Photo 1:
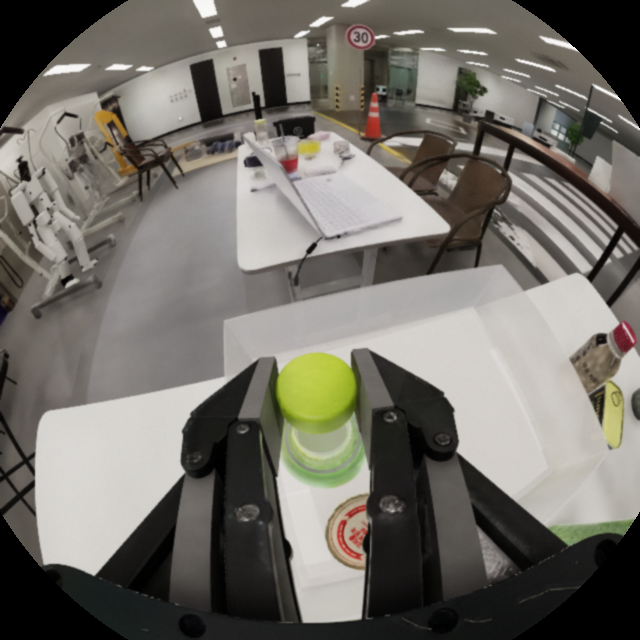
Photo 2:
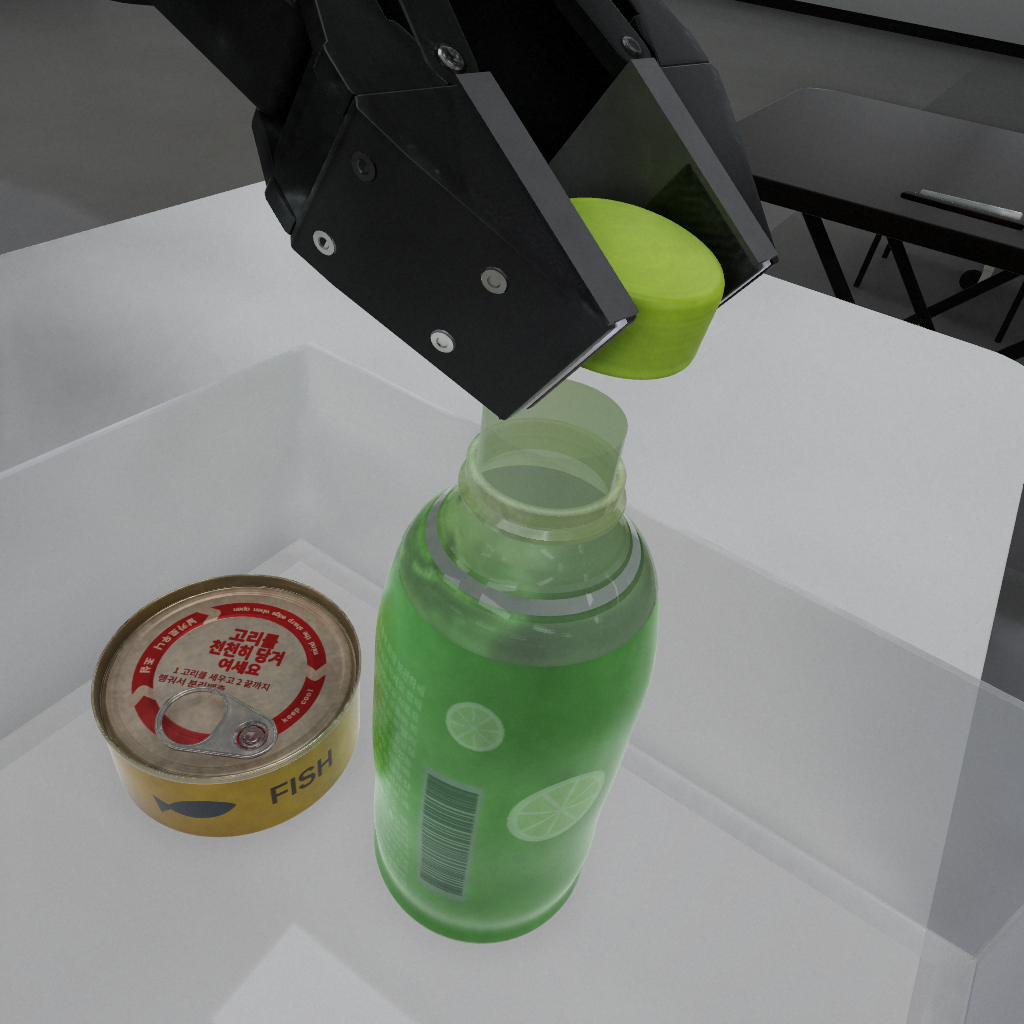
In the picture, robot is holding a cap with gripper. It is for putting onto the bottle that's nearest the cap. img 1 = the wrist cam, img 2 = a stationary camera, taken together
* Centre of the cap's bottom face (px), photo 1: [317, 399]
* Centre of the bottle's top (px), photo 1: [321, 425]
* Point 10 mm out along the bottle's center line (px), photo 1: [320, 420]
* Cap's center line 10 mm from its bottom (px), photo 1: [315, 386]
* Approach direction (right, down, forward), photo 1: [0.04, 0.59, 0.81]
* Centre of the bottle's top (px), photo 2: [555, 414]
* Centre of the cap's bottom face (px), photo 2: [605, 317]
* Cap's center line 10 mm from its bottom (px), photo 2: [627, 259]
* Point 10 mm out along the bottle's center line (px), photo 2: [564, 364]
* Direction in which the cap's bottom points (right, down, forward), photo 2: [-0.24, 0.66, 0.71]
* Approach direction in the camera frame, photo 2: [-0.12, 0.76, 0.64]
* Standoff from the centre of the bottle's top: 2.13 cm
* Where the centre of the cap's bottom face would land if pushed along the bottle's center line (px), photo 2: [581, 430]
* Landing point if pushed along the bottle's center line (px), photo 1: [320, 413]
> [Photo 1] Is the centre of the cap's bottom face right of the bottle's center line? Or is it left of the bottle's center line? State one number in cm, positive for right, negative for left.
-0.04
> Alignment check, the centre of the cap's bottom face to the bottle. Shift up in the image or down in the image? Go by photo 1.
Down
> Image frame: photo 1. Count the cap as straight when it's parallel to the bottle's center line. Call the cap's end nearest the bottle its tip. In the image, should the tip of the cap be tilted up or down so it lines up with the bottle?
up
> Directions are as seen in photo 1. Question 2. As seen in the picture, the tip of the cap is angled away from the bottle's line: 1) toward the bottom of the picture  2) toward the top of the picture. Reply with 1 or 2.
1
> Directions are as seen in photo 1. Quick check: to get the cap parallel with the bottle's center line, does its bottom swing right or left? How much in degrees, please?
1° left
